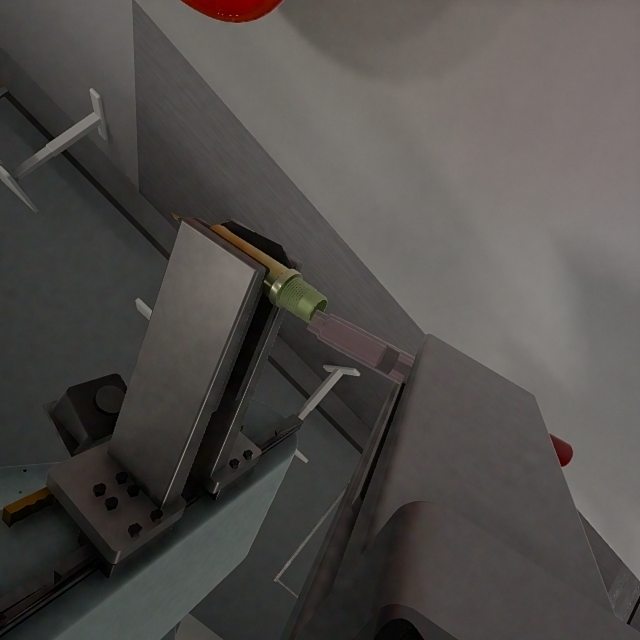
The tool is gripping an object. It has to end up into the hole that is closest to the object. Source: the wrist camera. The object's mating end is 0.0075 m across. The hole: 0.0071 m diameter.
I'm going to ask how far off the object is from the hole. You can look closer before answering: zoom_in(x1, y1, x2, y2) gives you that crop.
zoom_in(260, 260, 430, 430)
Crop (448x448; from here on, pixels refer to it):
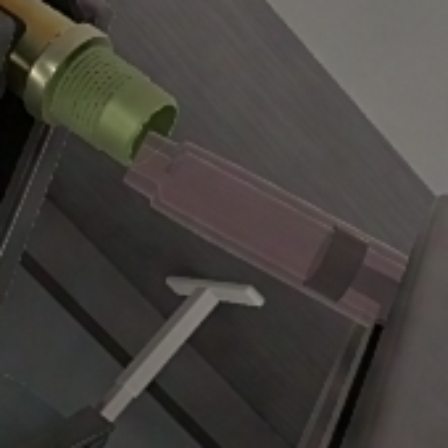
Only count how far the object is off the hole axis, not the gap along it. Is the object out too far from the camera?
No
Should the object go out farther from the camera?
Yes
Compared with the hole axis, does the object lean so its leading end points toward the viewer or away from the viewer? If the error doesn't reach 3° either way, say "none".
toward
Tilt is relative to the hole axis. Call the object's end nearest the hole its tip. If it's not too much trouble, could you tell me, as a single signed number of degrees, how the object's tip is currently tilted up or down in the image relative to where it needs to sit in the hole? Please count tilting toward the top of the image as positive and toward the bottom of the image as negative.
-7°
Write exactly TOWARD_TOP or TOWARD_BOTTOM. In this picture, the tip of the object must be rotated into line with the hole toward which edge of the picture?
TOWARD_TOP
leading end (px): (136, 156)
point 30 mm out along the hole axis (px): (403, 309)
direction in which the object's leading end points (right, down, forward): [-0.88, -0.48, 0.02]
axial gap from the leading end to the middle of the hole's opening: 2.5 mm
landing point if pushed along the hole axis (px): (116, 142)
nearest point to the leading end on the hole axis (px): (172, 147)
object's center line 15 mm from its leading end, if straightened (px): (262, 245)
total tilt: 21°
